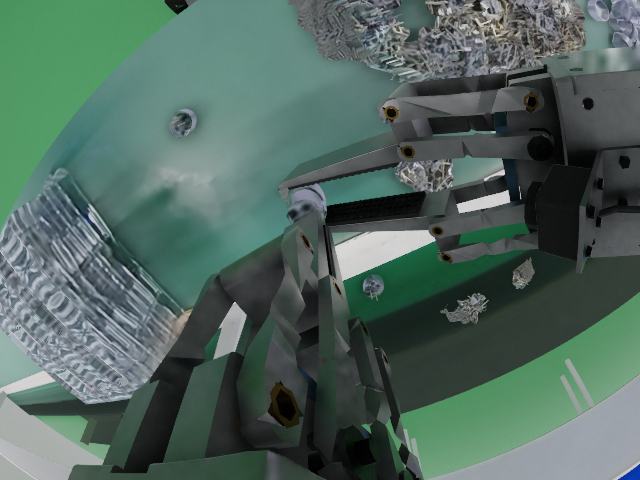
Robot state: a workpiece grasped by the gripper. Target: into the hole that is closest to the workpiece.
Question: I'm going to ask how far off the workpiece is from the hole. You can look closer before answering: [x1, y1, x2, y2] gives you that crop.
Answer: [250, 170, 350, 270]
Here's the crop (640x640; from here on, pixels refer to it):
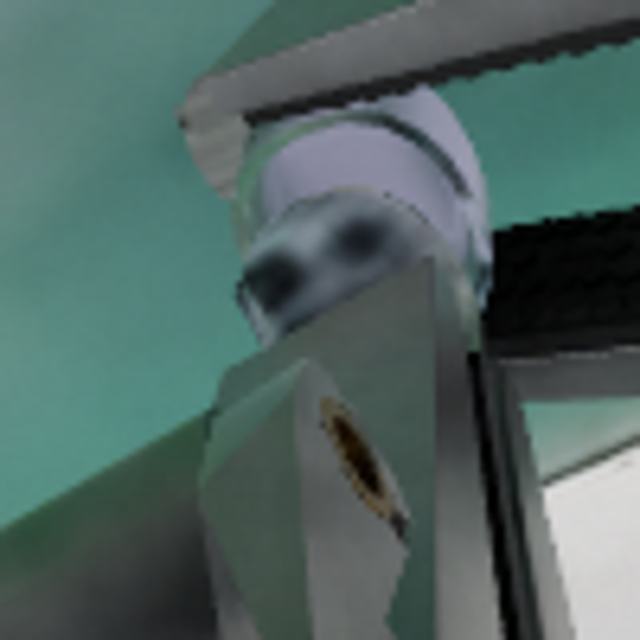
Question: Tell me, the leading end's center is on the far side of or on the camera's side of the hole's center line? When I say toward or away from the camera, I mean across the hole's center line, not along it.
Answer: Far side
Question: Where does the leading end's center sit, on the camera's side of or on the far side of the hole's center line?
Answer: Far side
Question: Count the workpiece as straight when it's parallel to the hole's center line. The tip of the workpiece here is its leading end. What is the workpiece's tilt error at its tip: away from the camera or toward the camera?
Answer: The tip is off by 7° away from the camera.
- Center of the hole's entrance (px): (364, 241)
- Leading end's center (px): (362, 309)
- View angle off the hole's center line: 26°
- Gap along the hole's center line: 7 mm
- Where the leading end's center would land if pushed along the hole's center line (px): (364, 275)
